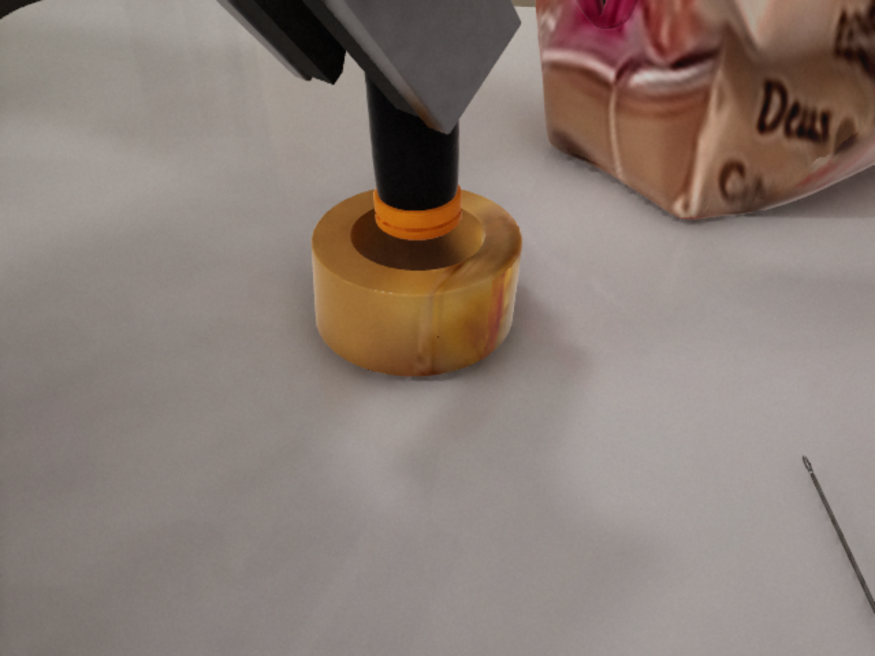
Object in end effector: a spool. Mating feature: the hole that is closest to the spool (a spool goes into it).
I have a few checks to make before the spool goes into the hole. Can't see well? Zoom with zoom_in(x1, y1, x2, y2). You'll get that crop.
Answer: zoom_in(290, 30, 530, 270)
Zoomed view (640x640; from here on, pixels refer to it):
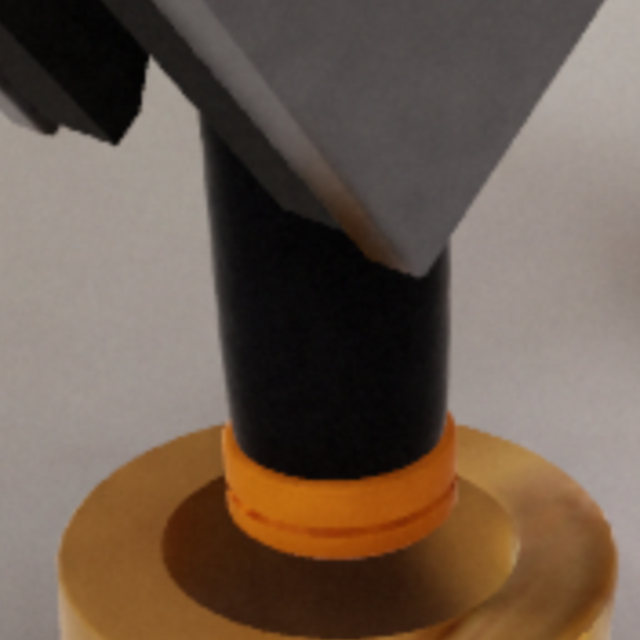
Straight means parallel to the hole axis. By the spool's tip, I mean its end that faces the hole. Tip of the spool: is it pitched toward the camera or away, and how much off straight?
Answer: Away, 2°
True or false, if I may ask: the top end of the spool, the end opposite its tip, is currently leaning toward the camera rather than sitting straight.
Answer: True
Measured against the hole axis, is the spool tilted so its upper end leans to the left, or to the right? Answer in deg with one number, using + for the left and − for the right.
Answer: 4
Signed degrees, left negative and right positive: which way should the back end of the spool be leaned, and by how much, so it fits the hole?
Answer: +4°
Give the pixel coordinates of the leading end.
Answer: (342,499)
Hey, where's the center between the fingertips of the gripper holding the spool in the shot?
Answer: (269,32)
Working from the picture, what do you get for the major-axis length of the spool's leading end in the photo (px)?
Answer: 229
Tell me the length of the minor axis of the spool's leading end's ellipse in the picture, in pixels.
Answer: 121
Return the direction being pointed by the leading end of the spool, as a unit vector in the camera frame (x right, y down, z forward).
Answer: [0.02, 0.76, 0.64]
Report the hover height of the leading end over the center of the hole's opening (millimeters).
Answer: 3.8
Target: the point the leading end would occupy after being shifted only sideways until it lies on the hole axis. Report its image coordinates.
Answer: (340,497)
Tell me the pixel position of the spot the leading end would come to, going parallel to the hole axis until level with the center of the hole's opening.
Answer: (341,542)
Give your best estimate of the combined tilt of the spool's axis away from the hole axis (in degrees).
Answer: 4
